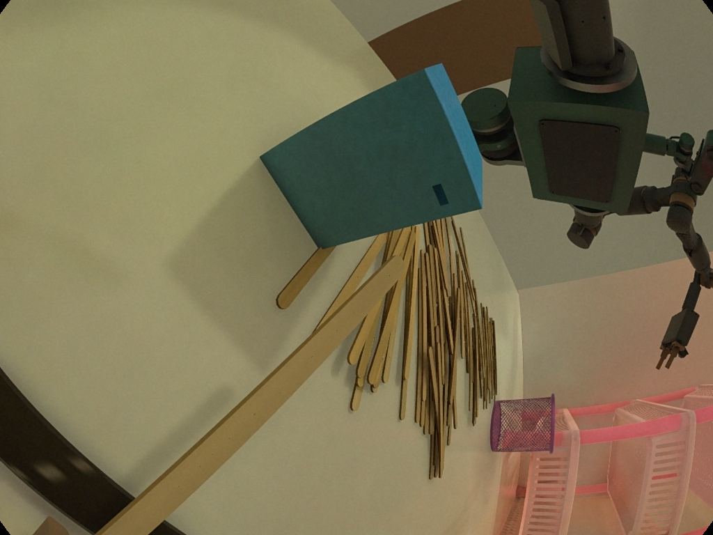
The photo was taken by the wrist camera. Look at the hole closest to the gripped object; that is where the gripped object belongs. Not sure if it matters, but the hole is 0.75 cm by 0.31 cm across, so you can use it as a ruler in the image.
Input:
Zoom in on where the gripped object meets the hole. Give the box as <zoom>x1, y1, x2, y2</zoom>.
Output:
<zoom>330, 150, 540, 360</zoom>
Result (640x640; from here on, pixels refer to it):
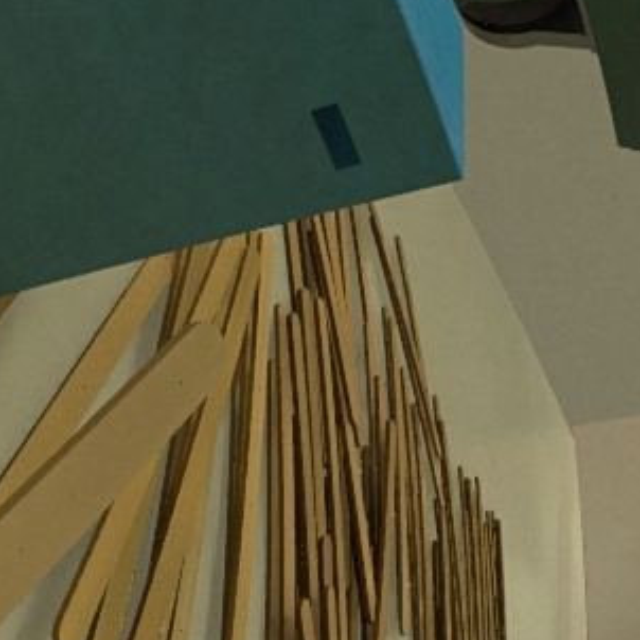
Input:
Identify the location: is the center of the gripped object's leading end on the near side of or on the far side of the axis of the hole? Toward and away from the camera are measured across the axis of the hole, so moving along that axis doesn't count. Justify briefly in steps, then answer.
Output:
Leading end at [216, 338], hole at [336, 137]
Gap along the axis ≈ 27.7 mm
Pushed straight in, it lands at [275, 183]
Its miss has a component of 63.8 px to the far side
Scale that way ≈ 7.99 px/mm
Offset = 63.8 / 7.99 = 8.0 mm
=> Far side
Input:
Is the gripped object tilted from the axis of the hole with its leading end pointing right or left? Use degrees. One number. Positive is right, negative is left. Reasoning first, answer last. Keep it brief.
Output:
Leading end at [216, 338]
20 mm back along its center line: [89, 472]
If it were straight, that would be at [148, 509]
The difference has a component of 67.7 px left
At about 13.76 px/mm, that's 67.7 / 13.76 = 4.9 mm
Its tail end leans asin(4.9 / 20) = 14° that way, so its leading end points right
=> 14
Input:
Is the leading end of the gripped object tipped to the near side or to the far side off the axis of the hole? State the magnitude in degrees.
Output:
3° to the far side
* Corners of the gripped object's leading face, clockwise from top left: [201, 314], [213, 312], [231, 362], [219, 362]
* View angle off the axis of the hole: 27°
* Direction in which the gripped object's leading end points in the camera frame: [0.56, -0.50, 0.66]
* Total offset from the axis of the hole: 9.3 mm
